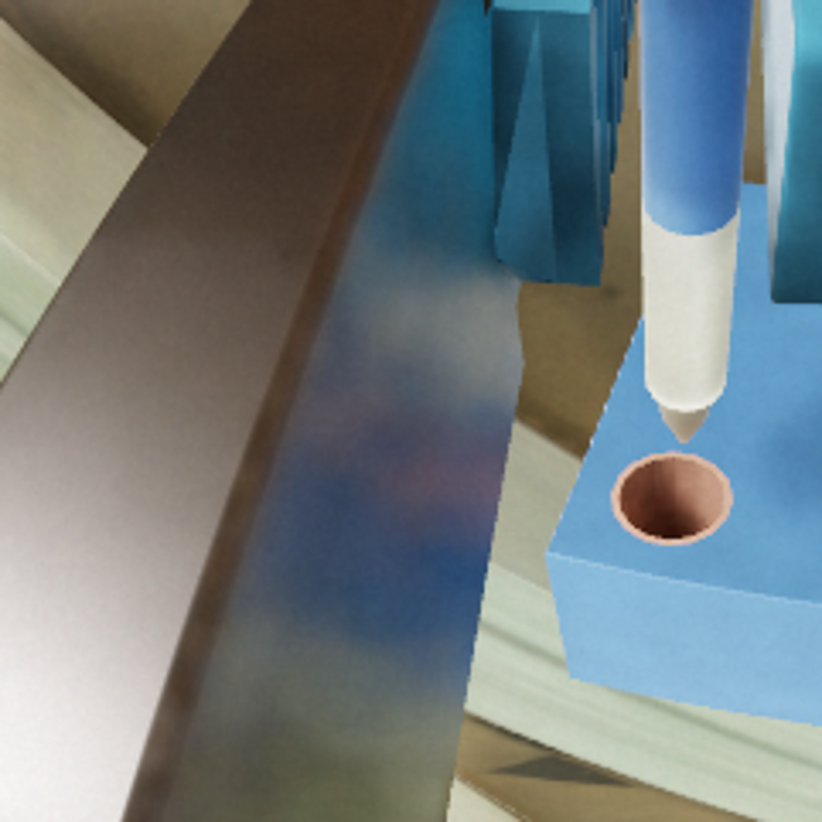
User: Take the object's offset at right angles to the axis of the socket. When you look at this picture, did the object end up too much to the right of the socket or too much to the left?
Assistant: right
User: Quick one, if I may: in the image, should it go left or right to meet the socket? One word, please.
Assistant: left
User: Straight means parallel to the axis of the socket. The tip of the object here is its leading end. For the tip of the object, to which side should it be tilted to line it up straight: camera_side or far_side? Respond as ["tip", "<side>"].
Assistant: ["tip", "camera_side"]
